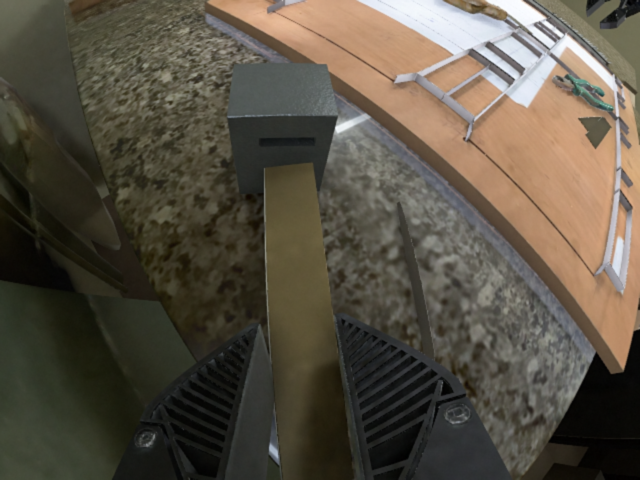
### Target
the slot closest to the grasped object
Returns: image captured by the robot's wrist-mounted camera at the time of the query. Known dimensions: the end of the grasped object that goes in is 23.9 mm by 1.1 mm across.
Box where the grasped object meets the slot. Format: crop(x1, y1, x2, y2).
crop(100, 100, 400, 400)
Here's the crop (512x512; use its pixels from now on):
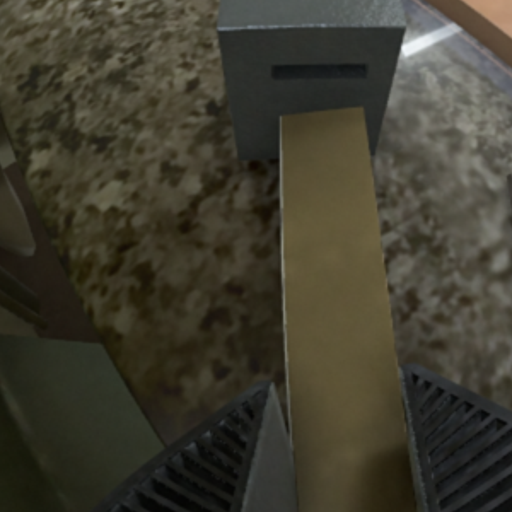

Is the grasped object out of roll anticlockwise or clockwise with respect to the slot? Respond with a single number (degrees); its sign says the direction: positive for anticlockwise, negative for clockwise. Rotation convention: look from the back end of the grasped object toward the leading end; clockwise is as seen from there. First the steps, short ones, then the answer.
Across its leading end, its midline runs from (281, 116) to (362, 107)
Matched to the slot, that would run from (280, 112) to (362, 111)
So it's rolled about 8° anticlockwise
Final answer: 8

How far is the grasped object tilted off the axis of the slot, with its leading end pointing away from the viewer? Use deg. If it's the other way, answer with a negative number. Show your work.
Leading end at (321, 111)
50 mm back along its center line: (332, 268)
If it were straight, that would be at (334, 279)
The difference has a component of 9.2 px toward the viewer
At about 1.39 px/mm, that's 9.2 / 1.39 = 6.6 mm
Its back end leans asin(6.6 / 50) = 8° that way, so its leading end points away from the viewer
Final answer: 8

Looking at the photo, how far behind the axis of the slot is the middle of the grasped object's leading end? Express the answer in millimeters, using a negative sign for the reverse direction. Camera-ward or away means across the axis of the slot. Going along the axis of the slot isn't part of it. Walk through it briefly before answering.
Leading end at (321, 111), slot at (319, 71)
Gap along the axis ≈ 15.1 mm
Pushed straight in, it lands at (319, 72)
Its miss has a component of 0.8 px away from the viewer
Scale that way ≈ 2.17 px/mm
Offset = 0.8 / 2.17 = 0.4 mm
Final answer: 0.4
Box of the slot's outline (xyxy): [270, 63, 368, 79]
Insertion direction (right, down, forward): [-0.11, -0.92, 0.38]
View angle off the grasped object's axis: 45 degrees
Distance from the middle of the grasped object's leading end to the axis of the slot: 0.4 mm
